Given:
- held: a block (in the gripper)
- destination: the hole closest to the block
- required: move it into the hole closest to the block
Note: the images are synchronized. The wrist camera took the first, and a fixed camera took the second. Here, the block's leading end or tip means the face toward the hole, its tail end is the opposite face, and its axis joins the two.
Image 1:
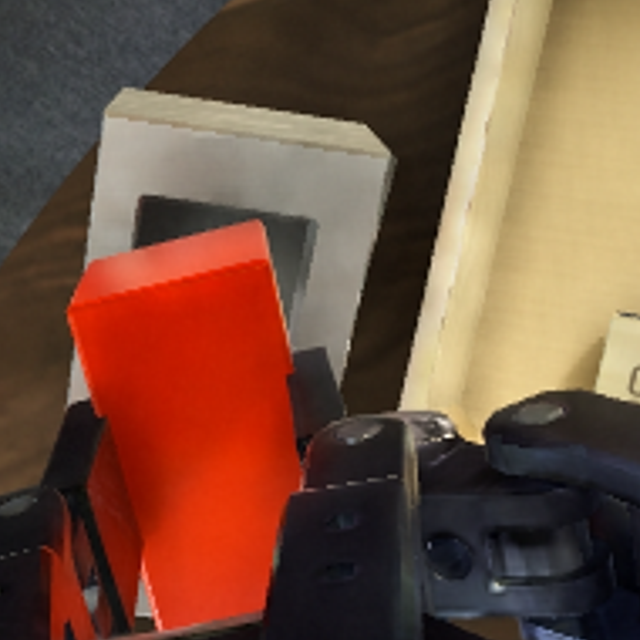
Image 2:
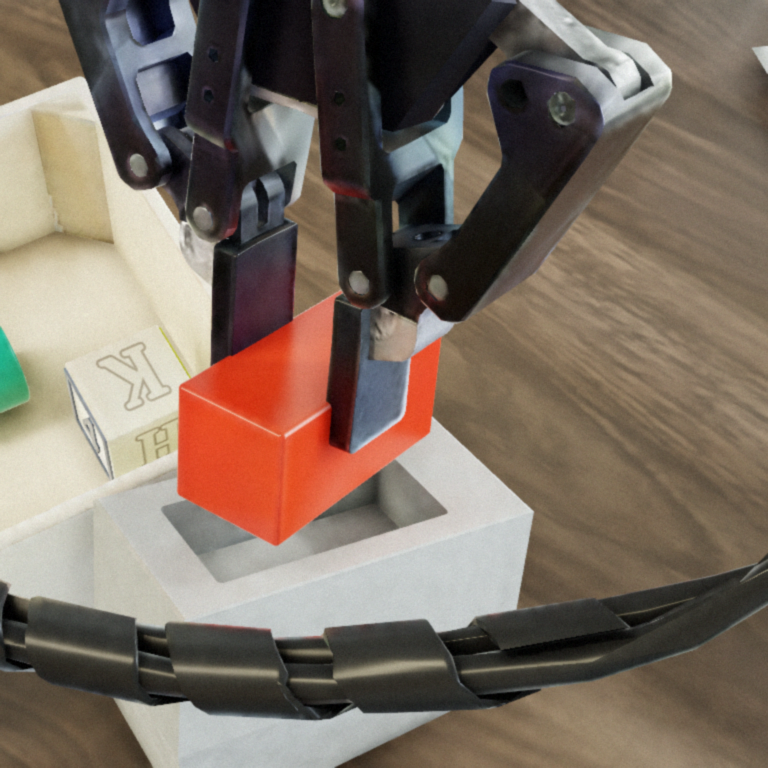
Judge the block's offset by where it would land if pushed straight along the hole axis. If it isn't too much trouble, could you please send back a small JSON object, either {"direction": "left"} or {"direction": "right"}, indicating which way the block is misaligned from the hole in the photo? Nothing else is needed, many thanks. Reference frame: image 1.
{"direction": "right"}

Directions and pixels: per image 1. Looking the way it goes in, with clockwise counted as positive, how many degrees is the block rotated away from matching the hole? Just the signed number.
-23

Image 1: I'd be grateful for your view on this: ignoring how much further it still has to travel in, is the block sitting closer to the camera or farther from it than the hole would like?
farther

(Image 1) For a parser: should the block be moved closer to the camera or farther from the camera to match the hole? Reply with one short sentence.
It should be moved closer to the camera.
